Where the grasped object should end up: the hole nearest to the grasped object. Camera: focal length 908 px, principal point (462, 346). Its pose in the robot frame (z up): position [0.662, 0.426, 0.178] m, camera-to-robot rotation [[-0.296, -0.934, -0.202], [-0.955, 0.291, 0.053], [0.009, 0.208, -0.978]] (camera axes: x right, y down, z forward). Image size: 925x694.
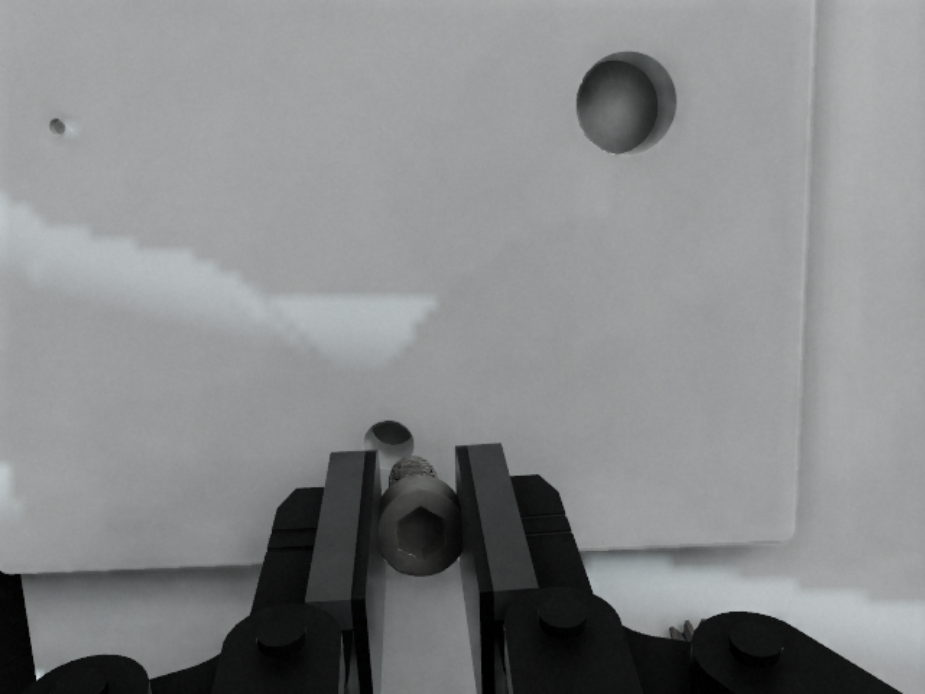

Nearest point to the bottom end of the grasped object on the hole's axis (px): (383, 467)

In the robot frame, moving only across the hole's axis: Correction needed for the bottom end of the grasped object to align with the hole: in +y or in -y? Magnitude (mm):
+y, 4 mm

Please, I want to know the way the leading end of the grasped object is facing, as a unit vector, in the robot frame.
[-0.05, 0.11, -0.99]
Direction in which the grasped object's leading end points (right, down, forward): [-0.10, -0.13, 0.99]

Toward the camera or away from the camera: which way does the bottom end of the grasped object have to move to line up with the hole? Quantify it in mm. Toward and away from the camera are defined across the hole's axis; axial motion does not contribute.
Toward, 1 mm

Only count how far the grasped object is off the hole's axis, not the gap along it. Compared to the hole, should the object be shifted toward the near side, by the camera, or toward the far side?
Toward the near side, 1 mm.

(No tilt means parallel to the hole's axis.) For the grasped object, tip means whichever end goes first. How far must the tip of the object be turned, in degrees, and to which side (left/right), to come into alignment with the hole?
4 degrees, right
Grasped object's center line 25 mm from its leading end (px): (420, 526)
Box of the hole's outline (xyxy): [363, 421, 413, 468]

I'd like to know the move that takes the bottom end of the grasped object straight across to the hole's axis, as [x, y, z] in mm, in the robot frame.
[3.6, 4.1, 0.0]

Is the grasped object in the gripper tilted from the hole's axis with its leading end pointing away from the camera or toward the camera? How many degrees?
Away, 6 deg

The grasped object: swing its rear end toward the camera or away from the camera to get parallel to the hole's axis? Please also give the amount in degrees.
Away, 6 deg
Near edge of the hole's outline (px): (392, 421)

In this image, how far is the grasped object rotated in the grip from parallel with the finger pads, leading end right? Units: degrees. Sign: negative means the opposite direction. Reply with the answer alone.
-3
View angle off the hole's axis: 19 deg

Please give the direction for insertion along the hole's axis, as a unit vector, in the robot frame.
[0.00, 0.00, -1.00]
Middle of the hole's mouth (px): (388, 445)
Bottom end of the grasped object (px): (413, 479)
